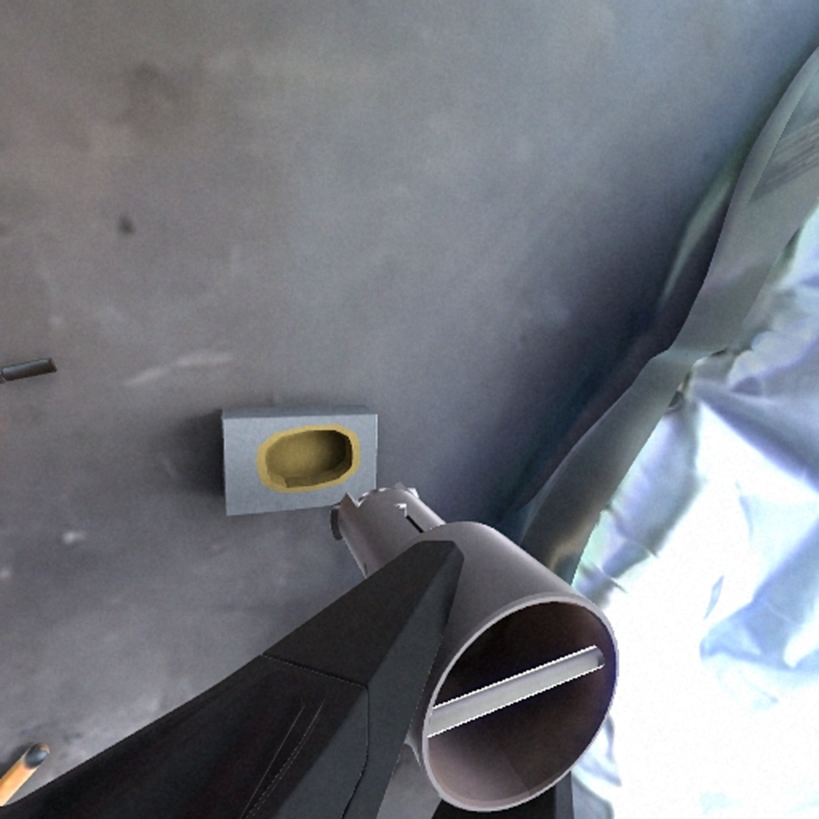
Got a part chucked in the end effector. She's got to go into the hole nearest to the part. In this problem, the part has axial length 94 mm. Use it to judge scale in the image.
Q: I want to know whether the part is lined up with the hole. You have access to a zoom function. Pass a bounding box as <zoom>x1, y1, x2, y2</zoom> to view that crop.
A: <zoom>150, 329, 640, 819</zoom>
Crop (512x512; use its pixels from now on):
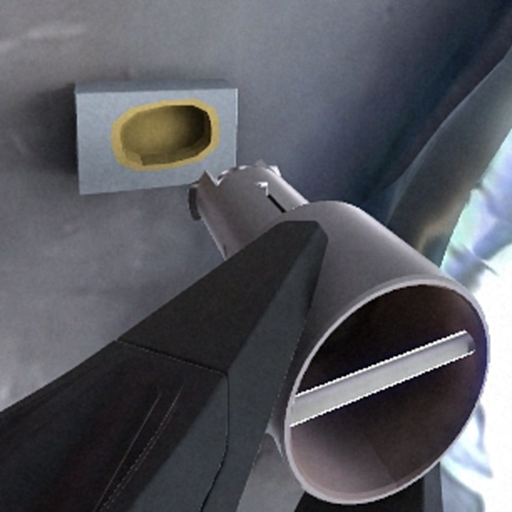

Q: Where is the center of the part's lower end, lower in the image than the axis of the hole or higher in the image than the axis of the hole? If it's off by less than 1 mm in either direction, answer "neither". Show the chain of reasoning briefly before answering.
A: Leading end at [234, 190], hole at [167, 135]
Gap along the axis ≈ 28.6 mm
Pushed straight in, it lands at [215, 163]
Its miss has a component of 33.5 px down in the image
Scale that way ≈ 2.42 px/mm
Offset = 33.5 / 2.42 = 13.8 mm
Final answer: lower

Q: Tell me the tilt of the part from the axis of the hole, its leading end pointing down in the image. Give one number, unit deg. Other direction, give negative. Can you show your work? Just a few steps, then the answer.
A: Leading end at [234, 190]
50 mm back along its center line: [292, 262]
If it were straight, that would be at [287, 265]
The difference has a component of 1.8 px up in the image
At about 3.58 px/mm, that's 1.8 / 3.58 = 0.5 mm
Its back end leans asin(0.5 / 50) = 1° that way, so its leading end points down in the image
Final answer: 1

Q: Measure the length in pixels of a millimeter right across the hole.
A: 2.6

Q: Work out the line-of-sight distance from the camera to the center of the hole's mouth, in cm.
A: 19.2 cm

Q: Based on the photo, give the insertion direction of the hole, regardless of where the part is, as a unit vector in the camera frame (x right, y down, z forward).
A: [-0.34, -0.18, 0.92]

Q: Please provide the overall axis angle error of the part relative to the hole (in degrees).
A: 2 degrees
